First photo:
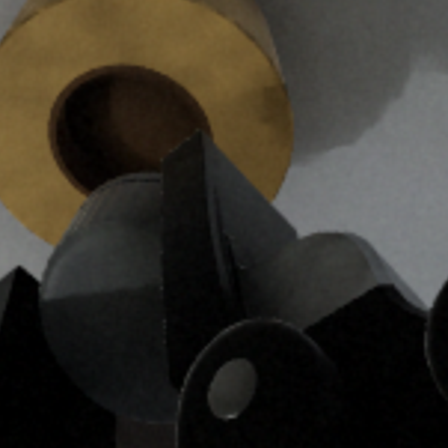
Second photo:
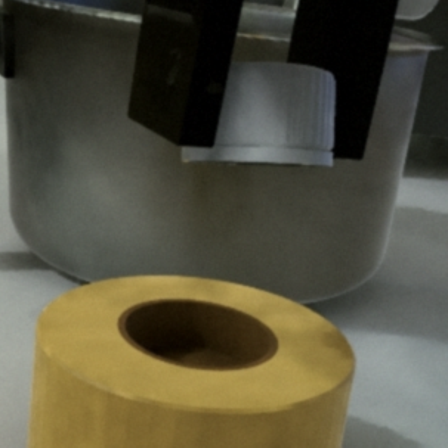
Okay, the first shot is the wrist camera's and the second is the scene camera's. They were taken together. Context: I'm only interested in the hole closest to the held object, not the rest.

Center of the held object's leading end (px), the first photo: (159, 265)
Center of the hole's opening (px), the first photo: (130, 142)
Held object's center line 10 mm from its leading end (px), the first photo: (147, 299)
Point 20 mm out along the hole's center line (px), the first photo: (121, 203)
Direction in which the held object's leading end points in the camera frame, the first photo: [0.20, -0.24, 0.95]
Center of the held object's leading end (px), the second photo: (256, 163)
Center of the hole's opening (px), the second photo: (197, 331)
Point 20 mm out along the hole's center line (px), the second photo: (210, 235)
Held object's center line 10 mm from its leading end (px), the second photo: (258, 109)
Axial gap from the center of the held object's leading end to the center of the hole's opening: 35 mm
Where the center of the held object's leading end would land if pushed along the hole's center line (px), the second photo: (231, 338)
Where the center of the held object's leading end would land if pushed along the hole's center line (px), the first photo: (165, 145)
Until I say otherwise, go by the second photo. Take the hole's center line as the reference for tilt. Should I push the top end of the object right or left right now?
Right
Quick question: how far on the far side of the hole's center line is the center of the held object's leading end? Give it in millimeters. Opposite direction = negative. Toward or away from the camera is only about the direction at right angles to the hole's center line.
-1
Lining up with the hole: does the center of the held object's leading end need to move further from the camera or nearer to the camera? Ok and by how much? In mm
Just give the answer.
1 mm further
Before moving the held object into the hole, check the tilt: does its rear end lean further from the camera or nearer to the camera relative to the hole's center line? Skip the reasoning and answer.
Further
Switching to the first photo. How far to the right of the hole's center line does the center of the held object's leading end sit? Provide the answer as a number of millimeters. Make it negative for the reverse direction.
7
